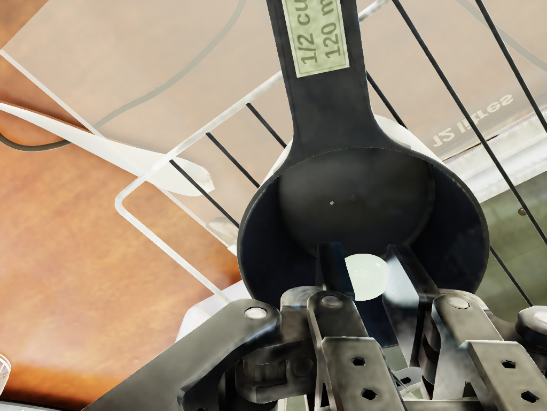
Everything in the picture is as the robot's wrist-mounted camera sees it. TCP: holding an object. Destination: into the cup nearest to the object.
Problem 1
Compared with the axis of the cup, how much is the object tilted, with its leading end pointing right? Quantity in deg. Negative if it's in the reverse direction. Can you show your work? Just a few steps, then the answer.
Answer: Leading end at [360, 268]
10 mm back along its center line: [364, 292]
If it were straight, that would be at [362, 290]
The difference has a component of 1.2 px right
At about 3.23 px/mm, that's 1.2 / 3.23 = 0.4 mm
Its rear end leans asin(0.4 / 10) = 2° that way, so its leading end points left
Final answer: -2

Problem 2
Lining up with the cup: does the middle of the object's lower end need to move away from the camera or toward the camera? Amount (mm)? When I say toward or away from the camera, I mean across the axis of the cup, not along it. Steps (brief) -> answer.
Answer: Leading end at [360, 268], cup at [360, 263]
Gap along the axis ≈ 3.1 mm
Pushed straight in, it lands at [359, 261]
Its miss has a component of 2.0 px toward the camera
Scale that way ≈ 2.18 px/mm
Offset = 2.0 / 2.18 = 0.9 mm
Final answer: 0.9 mm away

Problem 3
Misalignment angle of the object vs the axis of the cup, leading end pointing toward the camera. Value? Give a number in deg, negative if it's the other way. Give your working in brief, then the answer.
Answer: If it were straight, the object would be seen about 45° from end-on
It's seen about 50° from end-on
Its rear end leans 50 - 45 = 5° away from the camera, so its leading end points toward the camera
Final answer: +5

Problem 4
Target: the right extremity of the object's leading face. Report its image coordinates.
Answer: [387, 265]

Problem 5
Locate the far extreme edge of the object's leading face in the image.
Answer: [362, 285]

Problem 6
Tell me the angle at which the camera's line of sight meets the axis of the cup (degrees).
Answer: 44

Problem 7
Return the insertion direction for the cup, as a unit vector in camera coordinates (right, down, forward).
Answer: [0.05, -0.61, 0.79]

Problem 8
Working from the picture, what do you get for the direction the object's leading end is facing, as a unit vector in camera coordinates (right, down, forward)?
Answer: [0.00, -0.67, 0.74]
